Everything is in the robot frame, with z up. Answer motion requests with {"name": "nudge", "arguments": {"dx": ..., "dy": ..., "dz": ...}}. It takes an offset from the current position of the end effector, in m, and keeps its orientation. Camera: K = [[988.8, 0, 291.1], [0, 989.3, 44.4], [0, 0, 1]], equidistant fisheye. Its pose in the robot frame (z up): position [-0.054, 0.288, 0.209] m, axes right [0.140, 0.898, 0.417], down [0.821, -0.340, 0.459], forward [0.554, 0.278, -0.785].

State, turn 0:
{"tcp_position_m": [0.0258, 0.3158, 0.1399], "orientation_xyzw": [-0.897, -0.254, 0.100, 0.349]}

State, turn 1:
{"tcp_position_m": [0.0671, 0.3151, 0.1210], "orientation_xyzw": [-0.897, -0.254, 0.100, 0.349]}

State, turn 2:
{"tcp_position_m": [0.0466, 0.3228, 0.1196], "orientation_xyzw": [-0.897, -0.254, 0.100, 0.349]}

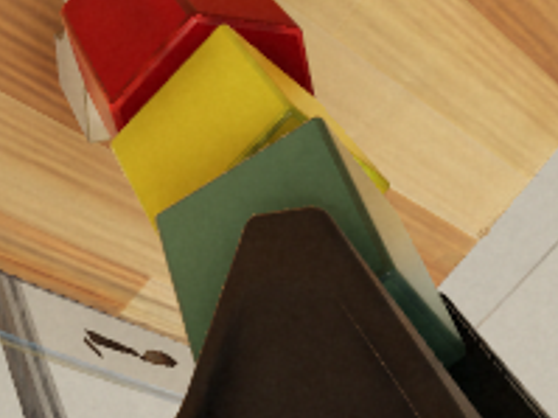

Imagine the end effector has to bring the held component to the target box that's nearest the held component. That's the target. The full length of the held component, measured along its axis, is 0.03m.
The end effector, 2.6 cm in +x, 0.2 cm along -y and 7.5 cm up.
{"name": "nudge", "arguments": {"dx": 0.0260, "dy": -0.0020, "dz": 0.0750}}

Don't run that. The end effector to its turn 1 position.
{"name": "nudge", "arguments": {"dx": 0.0205, "dy": -0.0077, "dz": 0.0014}}
